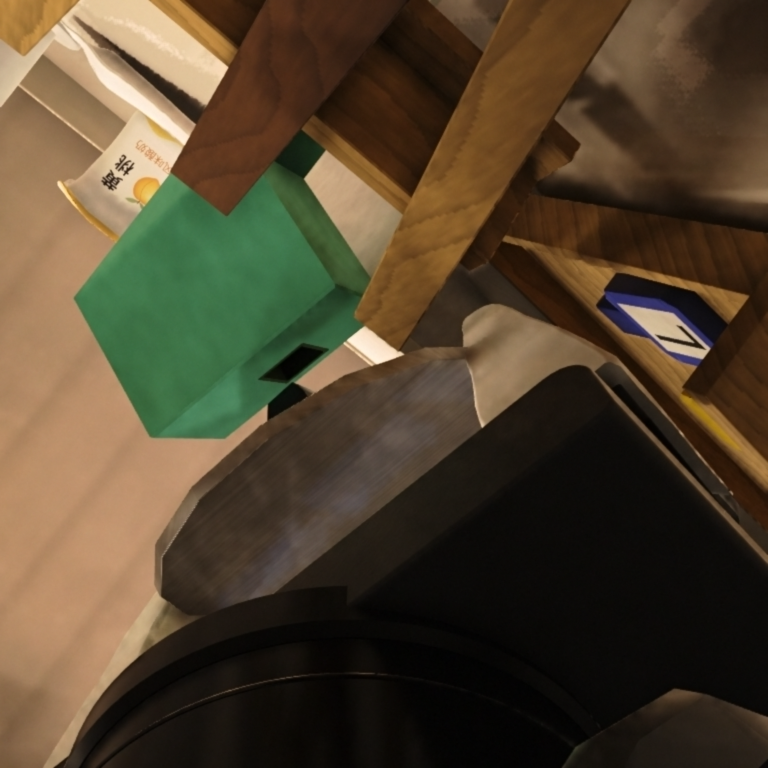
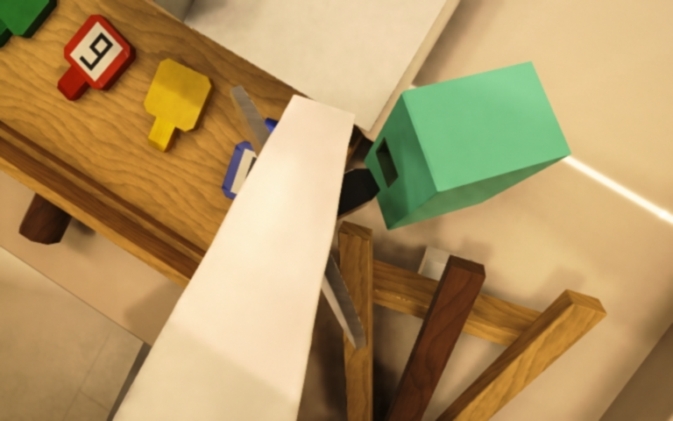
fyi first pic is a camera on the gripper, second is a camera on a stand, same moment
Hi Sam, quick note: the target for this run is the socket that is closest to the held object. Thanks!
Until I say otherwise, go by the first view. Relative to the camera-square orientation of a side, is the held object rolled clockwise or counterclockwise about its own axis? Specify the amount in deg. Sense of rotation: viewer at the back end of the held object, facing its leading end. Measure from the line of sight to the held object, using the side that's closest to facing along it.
Counterclockwise, 20 deg
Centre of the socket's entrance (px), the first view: [294, 364]
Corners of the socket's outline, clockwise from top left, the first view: [263, 377], [301, 346], [324, 351], [288, 380]
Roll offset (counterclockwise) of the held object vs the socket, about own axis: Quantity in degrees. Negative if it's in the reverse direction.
-2
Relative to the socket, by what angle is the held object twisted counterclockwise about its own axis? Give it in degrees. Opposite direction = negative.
-2
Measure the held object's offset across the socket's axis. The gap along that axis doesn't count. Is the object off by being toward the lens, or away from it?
Toward the lens, 3.6 mm.
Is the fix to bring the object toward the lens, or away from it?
Away from the lens, 3.6 mm.
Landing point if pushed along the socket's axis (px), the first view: [272, 370]
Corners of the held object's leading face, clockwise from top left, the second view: [368, 165], [382, 191], [377, 196], [364, 172]
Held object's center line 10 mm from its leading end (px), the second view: [342, 196]
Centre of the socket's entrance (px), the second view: [386, 163]
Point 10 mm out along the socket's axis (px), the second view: [354, 171]
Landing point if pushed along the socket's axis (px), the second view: [394, 175]
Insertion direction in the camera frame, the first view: [-0.52, -0.81, 0.28]
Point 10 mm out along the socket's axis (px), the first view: [318, 403]
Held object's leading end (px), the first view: [288, 396]
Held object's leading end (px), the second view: [373, 181]
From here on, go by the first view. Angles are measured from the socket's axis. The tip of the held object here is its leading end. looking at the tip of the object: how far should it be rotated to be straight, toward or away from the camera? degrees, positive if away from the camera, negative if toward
-11°
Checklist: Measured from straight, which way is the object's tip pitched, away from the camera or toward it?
The tip is pitched 11° away from the camera.
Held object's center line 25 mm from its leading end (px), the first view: [349, 493]
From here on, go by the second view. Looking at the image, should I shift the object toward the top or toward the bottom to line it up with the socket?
Shift it toward the top of the image.
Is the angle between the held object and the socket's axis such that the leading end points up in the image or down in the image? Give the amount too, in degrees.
Up, 11 deg
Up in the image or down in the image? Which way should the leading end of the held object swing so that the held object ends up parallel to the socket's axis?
Down
